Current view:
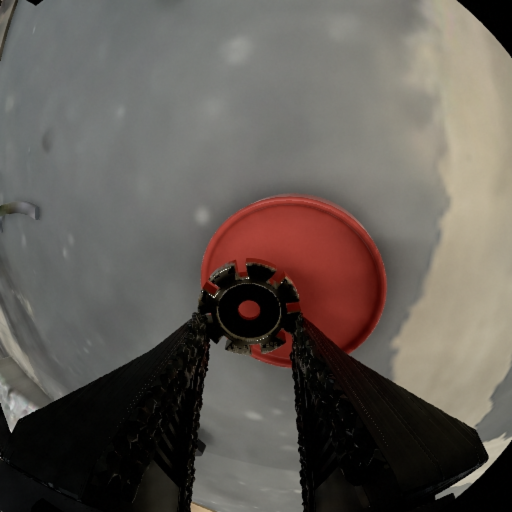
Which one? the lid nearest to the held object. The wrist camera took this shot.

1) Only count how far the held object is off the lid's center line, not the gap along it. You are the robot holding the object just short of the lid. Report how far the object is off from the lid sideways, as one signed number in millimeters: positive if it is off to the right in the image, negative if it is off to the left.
-13.8 mm

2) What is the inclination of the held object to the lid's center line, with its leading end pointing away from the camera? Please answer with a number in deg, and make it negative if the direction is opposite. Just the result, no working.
9

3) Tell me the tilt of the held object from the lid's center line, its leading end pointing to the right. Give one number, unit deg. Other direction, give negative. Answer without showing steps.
-12

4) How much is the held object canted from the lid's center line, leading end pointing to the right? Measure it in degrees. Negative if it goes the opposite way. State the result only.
-12

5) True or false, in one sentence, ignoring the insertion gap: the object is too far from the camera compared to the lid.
False, it is not too far from the camera.

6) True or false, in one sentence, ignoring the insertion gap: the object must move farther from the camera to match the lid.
True, it must move farther from the camera.

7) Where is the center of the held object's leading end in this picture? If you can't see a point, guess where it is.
(249, 304)

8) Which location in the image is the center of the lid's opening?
(289, 296)

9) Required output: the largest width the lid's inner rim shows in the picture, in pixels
178 px

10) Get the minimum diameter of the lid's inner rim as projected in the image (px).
159 px

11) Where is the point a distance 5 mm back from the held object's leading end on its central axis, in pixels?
(249, 310)

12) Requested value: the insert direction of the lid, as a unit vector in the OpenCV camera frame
[0.25, -0.31, 0.92]

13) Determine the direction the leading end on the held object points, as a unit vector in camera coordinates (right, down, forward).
[0.01, -0.26, 0.97]

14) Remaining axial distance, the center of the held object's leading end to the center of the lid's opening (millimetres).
26.1 mm

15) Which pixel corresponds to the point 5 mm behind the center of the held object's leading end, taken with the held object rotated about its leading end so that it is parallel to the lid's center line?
(245, 311)

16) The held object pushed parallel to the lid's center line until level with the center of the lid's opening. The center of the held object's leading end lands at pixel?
(265, 278)

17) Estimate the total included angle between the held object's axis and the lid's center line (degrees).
14 deg
